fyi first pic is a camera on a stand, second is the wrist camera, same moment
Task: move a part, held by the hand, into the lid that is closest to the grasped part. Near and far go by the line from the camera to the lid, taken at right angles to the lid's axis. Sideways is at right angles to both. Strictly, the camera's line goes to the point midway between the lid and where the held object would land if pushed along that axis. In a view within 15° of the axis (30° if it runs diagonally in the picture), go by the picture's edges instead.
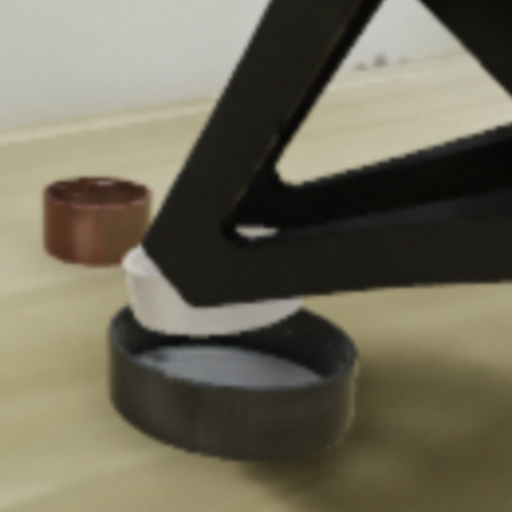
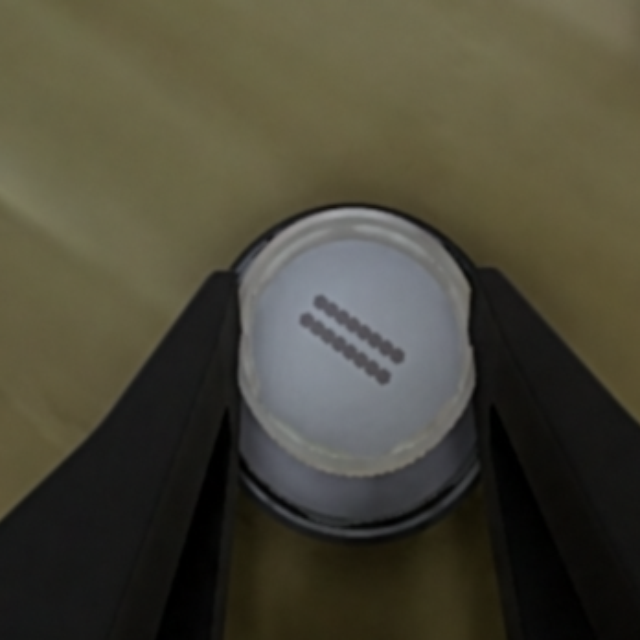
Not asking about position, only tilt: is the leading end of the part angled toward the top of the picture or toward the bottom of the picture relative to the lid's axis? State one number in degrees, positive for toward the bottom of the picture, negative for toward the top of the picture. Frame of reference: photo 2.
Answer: 11.2

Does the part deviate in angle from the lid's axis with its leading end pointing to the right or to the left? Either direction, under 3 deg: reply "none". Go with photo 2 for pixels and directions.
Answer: none

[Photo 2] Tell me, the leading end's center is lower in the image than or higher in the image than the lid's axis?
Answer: higher

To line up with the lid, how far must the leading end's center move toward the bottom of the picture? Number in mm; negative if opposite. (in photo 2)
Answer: 2.1

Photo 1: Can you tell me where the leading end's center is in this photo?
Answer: (216, 306)

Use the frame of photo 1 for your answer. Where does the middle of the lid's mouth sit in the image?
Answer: (227, 335)

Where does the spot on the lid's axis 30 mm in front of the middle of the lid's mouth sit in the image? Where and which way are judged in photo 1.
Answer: (233, 181)

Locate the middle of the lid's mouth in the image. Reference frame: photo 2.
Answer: (354, 363)

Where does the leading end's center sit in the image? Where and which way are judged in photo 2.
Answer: (354, 347)

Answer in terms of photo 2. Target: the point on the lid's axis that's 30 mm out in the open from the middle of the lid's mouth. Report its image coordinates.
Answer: (361, 371)

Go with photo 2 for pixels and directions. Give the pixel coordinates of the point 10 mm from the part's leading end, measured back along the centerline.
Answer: (354, 331)

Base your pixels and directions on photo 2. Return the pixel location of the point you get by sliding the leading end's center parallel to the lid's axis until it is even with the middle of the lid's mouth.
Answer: (353, 347)

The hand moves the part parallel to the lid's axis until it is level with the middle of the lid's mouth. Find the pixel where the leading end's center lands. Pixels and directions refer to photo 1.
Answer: (215, 333)
